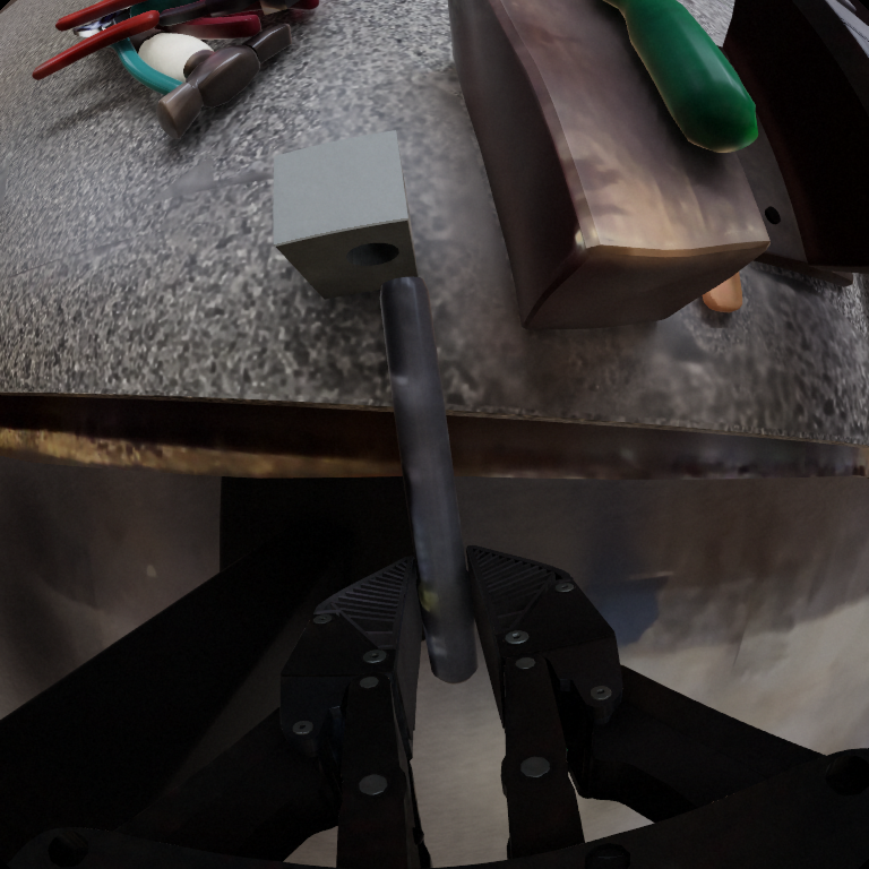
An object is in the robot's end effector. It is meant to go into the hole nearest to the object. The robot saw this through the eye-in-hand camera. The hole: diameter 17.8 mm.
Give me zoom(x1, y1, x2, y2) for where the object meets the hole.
zoom(230, 170, 550, 490)
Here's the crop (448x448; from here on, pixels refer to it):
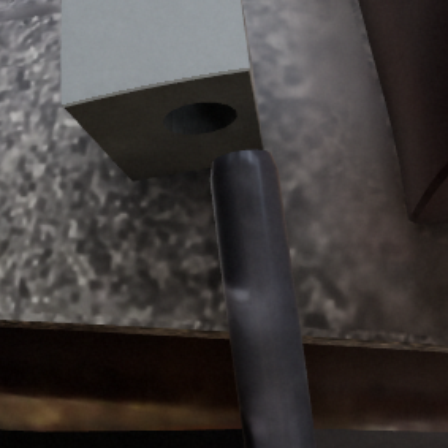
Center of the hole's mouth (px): [199, 119]
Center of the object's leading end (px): [242, 158]
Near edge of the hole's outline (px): [196, 102]
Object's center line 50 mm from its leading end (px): [270, 372]
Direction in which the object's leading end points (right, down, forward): [-0.13, -0.99, -0.08]
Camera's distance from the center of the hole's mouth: 14.4 cm
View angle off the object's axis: 74°
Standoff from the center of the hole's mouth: 11.9 mm
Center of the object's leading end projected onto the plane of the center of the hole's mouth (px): [236, 113]
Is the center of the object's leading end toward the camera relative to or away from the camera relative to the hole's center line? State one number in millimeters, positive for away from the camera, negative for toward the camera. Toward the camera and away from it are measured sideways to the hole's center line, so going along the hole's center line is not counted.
-0.7
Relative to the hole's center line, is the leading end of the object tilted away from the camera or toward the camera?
Toward
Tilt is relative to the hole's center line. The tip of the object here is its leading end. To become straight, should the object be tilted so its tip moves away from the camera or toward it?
It should be tilted so its tip moves away from the camera.
